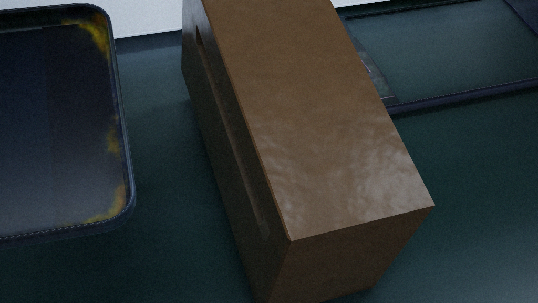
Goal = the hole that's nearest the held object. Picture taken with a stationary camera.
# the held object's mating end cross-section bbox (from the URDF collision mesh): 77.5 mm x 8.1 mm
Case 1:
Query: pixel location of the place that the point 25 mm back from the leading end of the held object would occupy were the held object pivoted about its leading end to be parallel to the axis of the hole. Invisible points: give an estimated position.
(33, 119)
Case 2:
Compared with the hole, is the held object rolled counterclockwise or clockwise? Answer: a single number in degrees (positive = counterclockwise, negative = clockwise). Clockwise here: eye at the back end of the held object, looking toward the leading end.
-1
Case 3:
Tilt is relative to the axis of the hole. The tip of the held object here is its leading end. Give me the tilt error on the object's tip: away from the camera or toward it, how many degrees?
Toward the camera, 4°
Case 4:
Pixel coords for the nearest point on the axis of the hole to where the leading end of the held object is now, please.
(127, 137)
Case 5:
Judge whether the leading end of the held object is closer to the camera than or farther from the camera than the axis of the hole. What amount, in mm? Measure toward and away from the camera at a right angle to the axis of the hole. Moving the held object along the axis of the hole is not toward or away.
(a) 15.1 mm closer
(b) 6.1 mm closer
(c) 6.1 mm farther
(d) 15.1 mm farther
a
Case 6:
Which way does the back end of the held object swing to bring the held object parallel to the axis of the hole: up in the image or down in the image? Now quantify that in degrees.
Down, 2°
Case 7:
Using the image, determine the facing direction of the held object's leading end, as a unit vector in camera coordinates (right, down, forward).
[0.97, -0.15, 0.21]
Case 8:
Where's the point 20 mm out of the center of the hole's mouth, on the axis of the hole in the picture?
(165, 129)
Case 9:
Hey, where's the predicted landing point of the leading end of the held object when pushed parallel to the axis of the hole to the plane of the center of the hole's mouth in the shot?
(230, 85)
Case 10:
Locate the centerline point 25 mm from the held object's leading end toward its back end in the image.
(33, 115)
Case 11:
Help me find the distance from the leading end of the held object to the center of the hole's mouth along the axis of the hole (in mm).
32.4 mm
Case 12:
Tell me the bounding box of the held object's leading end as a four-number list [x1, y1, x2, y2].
[109, 8, 140, 214]
